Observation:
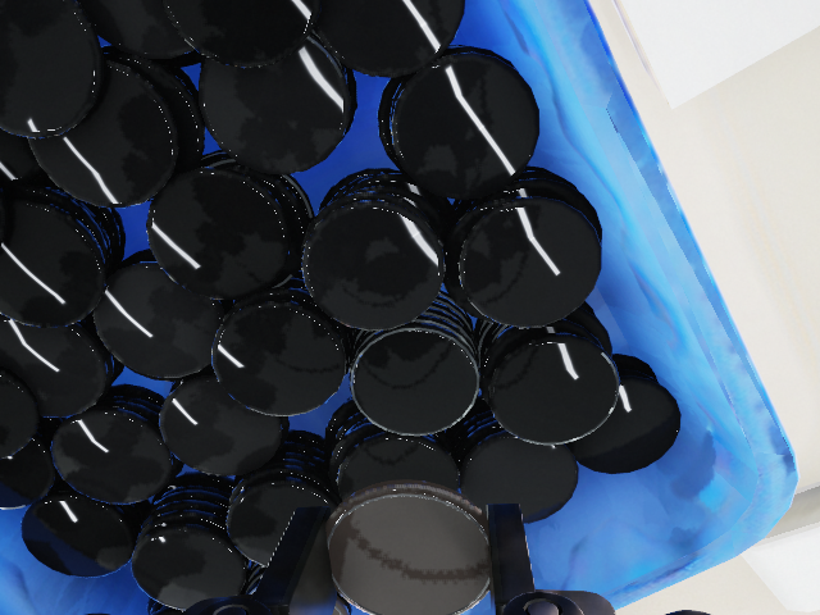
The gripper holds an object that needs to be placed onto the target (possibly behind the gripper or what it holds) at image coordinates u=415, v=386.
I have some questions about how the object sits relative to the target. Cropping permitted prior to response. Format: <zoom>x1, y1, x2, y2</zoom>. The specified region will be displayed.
<zoom>170, 165, 620, 615</zoom>
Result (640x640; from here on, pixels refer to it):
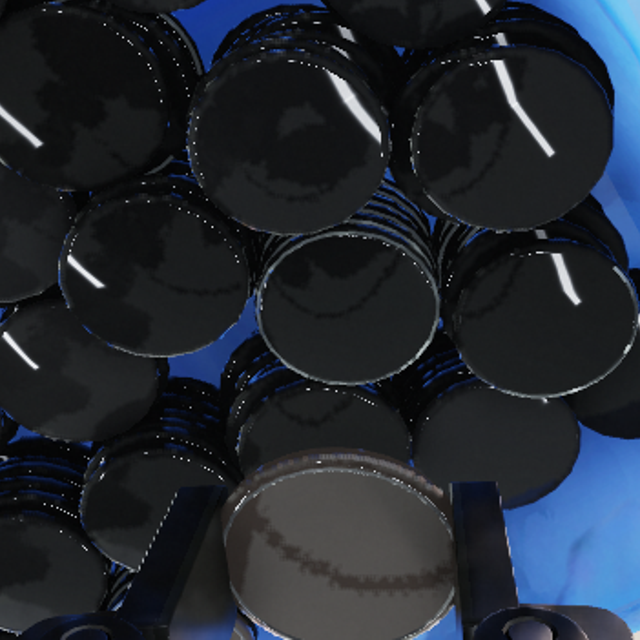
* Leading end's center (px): (341, 546)
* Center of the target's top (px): (348, 315)
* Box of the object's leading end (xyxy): [216, 446, 467, 637]
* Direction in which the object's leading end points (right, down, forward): [0.07, -0.44, 0.89]
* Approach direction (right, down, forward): [-0.01, -0.47, 0.88]
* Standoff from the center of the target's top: 62 mm
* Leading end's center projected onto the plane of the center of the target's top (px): (338, 309)
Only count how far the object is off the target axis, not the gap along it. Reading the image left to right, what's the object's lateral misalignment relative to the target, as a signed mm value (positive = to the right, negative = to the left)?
-2 mm
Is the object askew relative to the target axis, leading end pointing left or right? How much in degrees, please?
Right, 4.2 deg
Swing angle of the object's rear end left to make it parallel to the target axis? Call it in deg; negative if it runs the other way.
-4.2
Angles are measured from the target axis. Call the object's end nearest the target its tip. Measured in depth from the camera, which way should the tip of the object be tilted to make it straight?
Toward the camera
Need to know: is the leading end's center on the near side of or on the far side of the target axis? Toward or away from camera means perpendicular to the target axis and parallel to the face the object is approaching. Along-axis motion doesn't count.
Near side
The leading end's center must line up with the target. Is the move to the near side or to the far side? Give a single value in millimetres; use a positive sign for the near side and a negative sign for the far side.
-1
